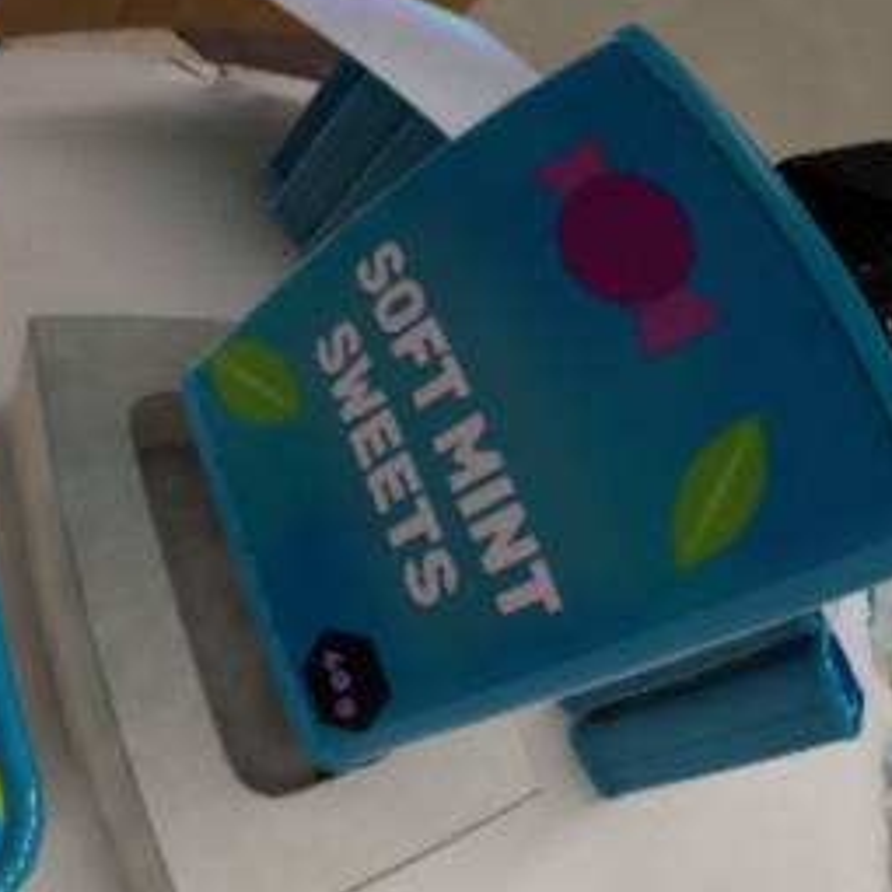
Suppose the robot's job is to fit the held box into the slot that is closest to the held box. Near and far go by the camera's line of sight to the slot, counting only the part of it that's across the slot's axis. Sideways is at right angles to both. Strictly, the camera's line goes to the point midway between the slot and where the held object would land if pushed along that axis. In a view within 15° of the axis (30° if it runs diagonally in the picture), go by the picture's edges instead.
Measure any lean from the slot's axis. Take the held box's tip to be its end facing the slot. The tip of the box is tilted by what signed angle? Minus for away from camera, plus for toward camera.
+10°

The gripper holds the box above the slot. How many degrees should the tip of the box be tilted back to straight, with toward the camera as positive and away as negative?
-10°

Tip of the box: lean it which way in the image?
Right

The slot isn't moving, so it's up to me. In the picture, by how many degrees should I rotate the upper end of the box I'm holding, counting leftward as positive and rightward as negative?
9°

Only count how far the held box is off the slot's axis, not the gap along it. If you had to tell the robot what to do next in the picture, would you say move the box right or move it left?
I'd say move it left.

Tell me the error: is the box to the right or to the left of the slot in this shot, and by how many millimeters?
To the right, 3 millimeters

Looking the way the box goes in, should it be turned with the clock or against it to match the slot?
With it

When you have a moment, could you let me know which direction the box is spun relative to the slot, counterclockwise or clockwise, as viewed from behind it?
Counterclockwise

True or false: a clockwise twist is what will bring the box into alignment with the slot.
True

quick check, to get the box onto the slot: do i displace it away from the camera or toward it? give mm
toward the camera, 3 mm

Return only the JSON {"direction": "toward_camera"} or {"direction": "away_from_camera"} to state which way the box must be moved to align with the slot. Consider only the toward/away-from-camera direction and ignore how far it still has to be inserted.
{"direction": "toward_camera"}
